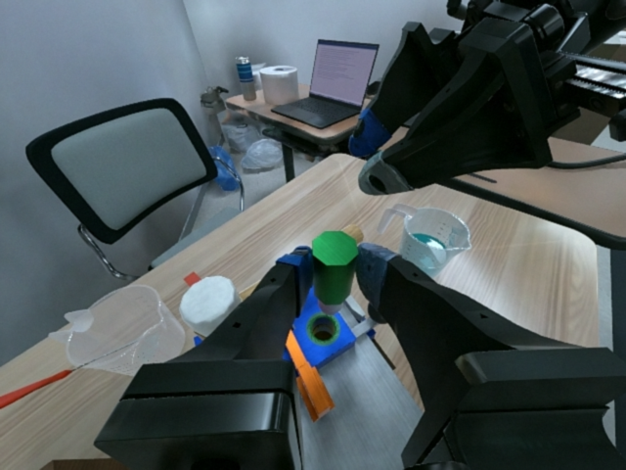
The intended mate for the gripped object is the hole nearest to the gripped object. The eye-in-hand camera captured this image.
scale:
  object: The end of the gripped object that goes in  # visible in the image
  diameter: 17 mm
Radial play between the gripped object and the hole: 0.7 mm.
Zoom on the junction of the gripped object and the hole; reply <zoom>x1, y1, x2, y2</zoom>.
<zoom>270, 240, 380, 350</zoom>
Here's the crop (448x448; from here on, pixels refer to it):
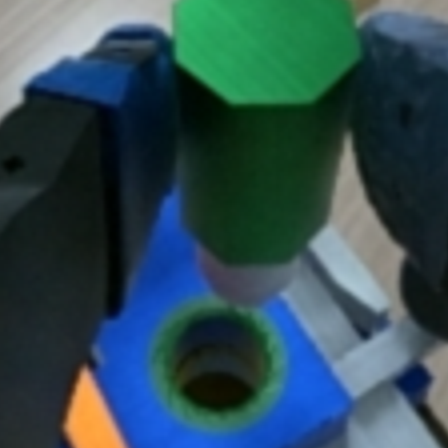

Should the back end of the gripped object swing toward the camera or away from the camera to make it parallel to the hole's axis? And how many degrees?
1° away

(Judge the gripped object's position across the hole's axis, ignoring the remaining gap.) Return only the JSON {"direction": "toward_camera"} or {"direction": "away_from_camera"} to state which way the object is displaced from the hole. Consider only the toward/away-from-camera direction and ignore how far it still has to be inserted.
{"direction": "away_from_camera"}

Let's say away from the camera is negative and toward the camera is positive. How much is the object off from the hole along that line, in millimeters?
-3 mm

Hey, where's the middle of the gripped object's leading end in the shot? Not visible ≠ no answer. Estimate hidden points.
(246, 268)

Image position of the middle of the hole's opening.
(217, 359)

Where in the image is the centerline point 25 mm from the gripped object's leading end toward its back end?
(252, 193)

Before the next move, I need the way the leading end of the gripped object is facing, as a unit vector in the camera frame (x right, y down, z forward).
[0.02, 0.68, 0.73]

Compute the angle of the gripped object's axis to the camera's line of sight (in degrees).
26

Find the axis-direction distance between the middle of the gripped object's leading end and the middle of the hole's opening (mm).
33

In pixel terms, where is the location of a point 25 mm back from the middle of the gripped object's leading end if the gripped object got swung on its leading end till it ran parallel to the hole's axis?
(249, 190)

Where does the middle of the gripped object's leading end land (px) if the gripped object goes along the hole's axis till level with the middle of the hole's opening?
(242, 347)
